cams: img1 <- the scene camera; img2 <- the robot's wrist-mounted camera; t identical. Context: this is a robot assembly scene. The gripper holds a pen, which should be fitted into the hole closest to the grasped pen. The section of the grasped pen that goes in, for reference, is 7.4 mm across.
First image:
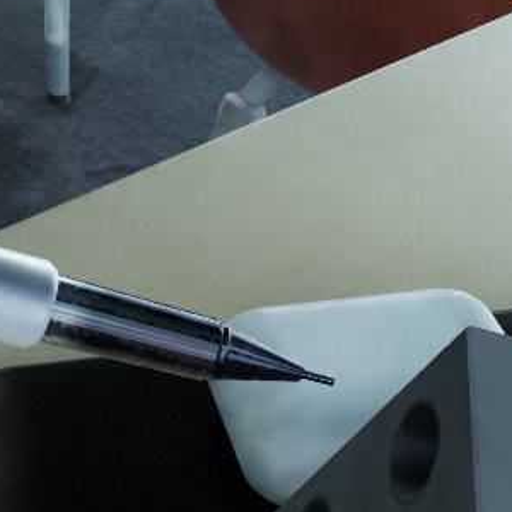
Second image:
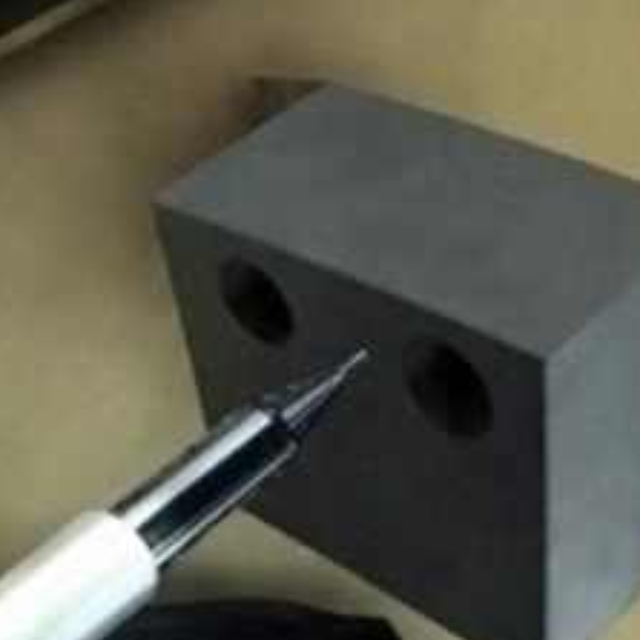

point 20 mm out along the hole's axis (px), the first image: (251, 416)
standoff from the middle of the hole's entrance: 8.9 mm
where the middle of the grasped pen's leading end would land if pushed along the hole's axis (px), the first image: (401, 397)
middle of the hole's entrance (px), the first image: (414, 451)
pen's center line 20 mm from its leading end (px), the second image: (231, 463)

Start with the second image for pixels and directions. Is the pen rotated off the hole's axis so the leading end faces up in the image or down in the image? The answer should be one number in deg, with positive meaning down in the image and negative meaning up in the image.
-1
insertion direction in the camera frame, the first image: [0.85, 0.25, 0.47]

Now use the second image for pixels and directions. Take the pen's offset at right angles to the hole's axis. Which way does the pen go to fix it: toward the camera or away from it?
Away from the camera, 4.5 mm.

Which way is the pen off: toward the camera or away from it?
Toward the camera, 4.5 mm.
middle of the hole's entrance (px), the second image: (446, 387)

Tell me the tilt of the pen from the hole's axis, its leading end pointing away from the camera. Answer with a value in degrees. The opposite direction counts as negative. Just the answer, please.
+1
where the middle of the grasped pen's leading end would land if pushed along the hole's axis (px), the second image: (418, 312)
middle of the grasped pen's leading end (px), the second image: (363, 355)
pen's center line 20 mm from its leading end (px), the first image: (170, 339)
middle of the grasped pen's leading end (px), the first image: (333, 381)
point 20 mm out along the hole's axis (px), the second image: (322, 490)

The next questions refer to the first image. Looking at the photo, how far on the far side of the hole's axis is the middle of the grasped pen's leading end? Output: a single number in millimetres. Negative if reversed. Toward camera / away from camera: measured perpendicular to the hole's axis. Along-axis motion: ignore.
+6.9
